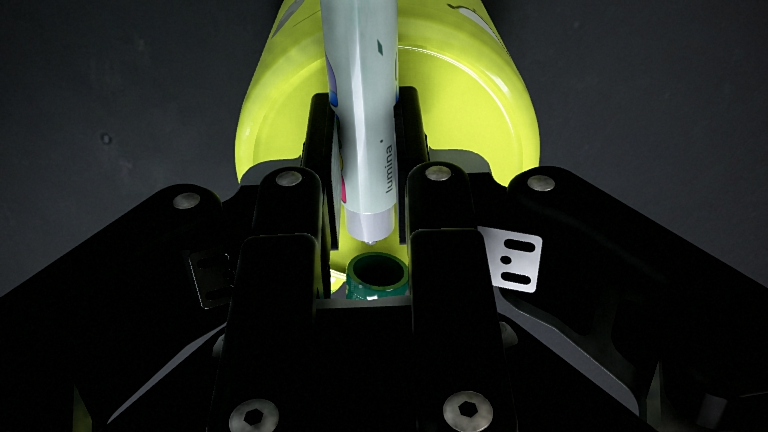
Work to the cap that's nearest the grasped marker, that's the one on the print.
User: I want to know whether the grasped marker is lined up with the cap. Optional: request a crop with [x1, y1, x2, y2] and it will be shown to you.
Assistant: [210, 70, 460, 320]
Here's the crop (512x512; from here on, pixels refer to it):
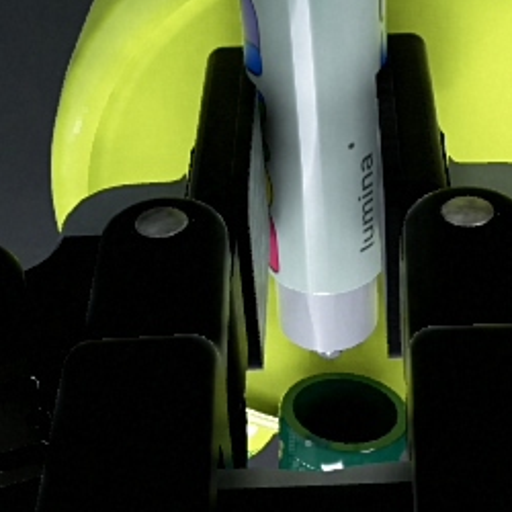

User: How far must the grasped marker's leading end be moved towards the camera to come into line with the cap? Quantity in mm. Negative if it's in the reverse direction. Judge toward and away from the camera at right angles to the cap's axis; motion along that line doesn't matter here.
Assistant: 2.7

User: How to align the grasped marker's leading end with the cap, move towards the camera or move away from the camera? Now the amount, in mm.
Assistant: Towards, 2.7 mm

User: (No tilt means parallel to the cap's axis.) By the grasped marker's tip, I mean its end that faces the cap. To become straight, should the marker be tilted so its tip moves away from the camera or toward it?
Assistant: It should be tilted so its tip moves toward the camera.

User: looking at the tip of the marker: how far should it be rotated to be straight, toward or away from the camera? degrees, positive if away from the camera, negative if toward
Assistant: -12°
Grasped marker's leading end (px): (329, 354)
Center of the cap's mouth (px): (345, 410)
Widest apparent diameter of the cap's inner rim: 106 px
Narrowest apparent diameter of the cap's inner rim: 64 px
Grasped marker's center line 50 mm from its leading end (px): (313, 50)
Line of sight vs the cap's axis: 53°

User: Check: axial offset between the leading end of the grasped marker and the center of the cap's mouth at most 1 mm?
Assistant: No
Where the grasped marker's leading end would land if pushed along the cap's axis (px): (324, 395)
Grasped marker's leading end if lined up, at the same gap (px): (350, 368)
